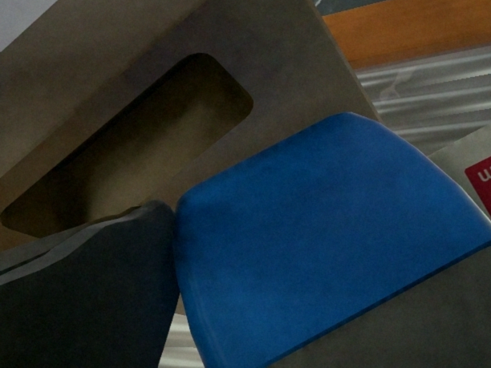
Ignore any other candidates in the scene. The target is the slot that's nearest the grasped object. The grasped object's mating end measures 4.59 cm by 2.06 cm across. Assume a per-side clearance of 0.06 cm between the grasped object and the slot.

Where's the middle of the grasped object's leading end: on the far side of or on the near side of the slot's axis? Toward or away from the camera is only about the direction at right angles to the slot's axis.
far side

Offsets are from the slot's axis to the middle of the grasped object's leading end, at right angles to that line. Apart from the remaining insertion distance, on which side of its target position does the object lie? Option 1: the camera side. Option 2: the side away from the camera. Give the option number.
2

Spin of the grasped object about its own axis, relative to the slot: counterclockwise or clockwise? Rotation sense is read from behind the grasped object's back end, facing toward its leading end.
clockwise

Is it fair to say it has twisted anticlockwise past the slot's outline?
No

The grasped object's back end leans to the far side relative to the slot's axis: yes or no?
no

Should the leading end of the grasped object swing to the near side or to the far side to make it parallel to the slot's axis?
near side

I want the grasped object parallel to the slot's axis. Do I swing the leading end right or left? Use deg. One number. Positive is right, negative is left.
-1.5

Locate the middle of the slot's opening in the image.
(131, 161)

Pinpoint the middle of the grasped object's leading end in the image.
(270, 175)

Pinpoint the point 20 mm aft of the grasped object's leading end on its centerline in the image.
(320, 256)

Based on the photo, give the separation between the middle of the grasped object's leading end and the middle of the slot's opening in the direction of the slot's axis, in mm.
10.0

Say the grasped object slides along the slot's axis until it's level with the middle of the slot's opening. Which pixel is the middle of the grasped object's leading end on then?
(247, 138)
